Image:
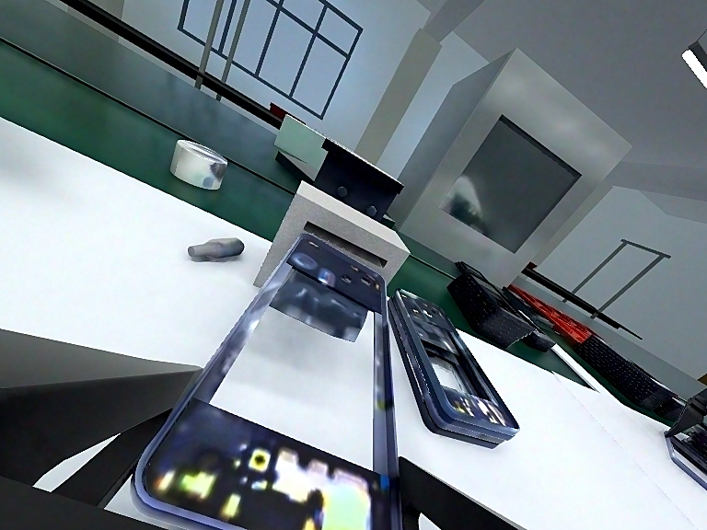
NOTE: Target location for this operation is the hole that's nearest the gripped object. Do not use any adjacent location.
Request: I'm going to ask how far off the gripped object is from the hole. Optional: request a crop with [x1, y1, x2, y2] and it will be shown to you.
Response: [160, 120, 560, 520]
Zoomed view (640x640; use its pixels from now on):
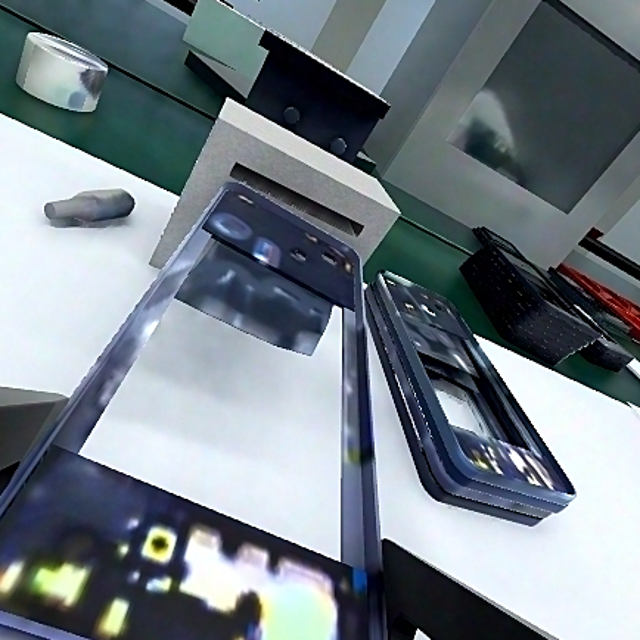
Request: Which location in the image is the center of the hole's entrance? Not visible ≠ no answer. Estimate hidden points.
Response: x=300, y=202
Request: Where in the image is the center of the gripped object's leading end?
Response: x=294, y=220
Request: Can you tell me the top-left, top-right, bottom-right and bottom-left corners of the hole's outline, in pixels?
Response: x=235, y=161, x=365, y=226, x=356, y=238, x=228, y=175
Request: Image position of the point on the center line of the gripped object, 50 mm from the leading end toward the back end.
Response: x=280, y=274
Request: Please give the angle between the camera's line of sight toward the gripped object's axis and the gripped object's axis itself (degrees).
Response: 26.8 deg
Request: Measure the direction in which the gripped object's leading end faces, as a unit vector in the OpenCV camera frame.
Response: [0.07, -0.46, 0.88]
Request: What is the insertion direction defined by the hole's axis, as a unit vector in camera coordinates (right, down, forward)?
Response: [-0.10, -0.46, 0.88]
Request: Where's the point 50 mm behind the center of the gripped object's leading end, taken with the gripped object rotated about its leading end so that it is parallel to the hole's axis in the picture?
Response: x=302, y=274
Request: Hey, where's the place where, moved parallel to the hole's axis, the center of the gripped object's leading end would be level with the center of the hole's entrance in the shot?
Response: x=292, y=209
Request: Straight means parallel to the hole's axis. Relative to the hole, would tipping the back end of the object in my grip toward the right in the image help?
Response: Yes
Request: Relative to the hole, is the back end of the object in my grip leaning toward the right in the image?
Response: No
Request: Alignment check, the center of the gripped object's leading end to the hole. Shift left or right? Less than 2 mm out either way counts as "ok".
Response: Right
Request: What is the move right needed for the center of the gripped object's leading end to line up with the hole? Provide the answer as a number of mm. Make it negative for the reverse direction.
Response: 4.6
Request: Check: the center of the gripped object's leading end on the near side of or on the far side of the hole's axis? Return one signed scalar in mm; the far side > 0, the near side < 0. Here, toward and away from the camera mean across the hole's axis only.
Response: 3.5
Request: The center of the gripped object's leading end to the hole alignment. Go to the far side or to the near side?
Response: Near side
